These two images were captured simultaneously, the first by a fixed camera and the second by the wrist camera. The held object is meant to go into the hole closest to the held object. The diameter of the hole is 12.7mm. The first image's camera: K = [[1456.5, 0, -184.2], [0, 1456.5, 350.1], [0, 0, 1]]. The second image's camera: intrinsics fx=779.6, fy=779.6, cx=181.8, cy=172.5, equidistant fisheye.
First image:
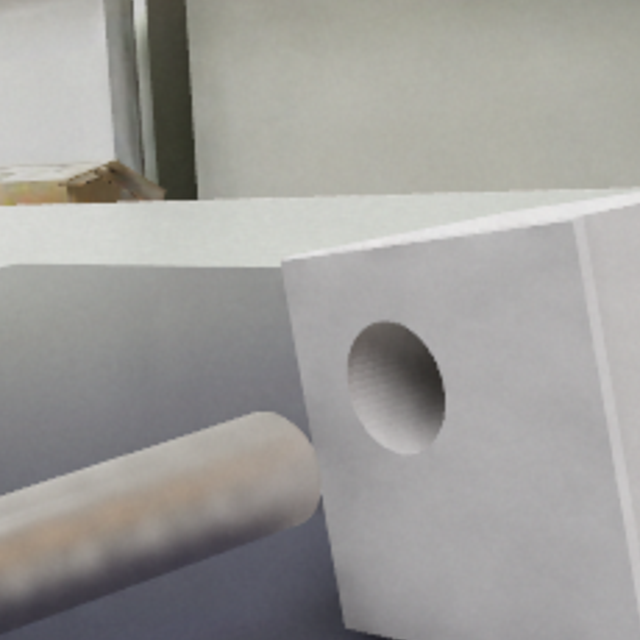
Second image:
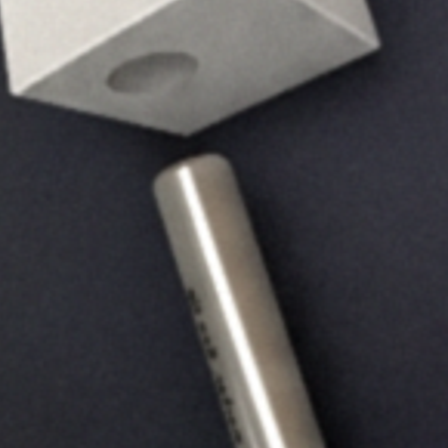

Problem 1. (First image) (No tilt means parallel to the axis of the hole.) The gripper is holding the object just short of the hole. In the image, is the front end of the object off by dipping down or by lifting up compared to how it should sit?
up

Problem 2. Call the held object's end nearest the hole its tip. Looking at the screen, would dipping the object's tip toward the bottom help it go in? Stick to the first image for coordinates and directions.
Yes

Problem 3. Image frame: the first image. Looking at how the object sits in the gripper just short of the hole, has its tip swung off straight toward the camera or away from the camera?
Its tip has swung 4° away from the camera.

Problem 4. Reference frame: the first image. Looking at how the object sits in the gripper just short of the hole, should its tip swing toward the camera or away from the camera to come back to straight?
Its tip should swing 4° toward the camera.

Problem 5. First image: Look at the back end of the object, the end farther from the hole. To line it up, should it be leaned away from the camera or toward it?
Away

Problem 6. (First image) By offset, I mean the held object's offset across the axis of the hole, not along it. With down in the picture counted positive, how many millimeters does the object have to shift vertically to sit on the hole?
-4.5 mm

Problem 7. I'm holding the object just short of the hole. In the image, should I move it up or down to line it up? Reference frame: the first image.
up

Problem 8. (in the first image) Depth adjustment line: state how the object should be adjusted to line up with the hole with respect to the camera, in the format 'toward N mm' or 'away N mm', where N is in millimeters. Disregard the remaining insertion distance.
toward 1.6 mm
